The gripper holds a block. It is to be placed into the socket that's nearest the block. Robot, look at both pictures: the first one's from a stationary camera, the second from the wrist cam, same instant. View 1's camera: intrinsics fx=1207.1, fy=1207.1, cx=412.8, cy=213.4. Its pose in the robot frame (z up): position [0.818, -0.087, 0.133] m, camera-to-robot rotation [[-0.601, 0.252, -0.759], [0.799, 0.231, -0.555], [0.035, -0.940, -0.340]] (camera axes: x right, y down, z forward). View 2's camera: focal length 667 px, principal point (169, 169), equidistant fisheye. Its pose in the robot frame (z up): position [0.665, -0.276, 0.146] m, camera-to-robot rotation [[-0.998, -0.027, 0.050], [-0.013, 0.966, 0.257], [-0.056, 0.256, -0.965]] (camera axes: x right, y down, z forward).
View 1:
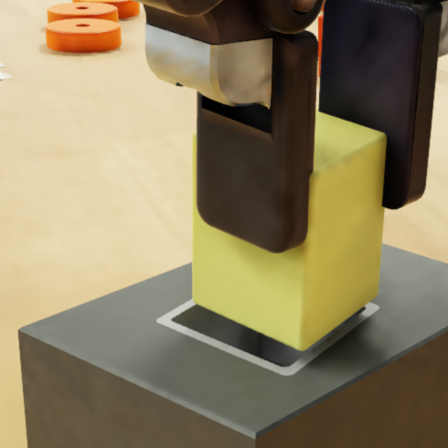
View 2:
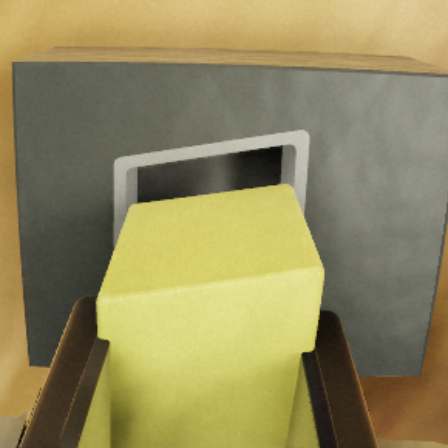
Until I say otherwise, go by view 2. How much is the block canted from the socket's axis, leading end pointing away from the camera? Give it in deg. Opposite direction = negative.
-3
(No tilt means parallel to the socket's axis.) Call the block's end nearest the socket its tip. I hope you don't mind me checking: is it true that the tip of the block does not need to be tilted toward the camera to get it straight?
Yes
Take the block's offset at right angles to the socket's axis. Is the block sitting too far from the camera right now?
Yes
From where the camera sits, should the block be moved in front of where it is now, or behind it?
in front
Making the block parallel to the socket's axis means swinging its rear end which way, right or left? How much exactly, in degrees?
0 degrees
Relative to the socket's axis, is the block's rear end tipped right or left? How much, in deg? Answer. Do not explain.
0 degrees
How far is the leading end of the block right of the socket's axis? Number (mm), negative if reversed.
0.1
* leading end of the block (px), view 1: (287, 300)
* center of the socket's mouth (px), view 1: (270, 313)
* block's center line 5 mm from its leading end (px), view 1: (287, 276)
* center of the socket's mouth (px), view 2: (207, 237)
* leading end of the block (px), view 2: (208, 267)
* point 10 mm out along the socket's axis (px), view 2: (207, 259)
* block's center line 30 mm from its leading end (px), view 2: (206, 364)
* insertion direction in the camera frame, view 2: [0.06, -0.26, 0.97]
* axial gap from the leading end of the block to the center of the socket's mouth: 3.9 mm
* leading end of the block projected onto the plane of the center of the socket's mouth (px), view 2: (208, 258)
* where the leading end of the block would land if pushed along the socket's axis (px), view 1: (287, 319)
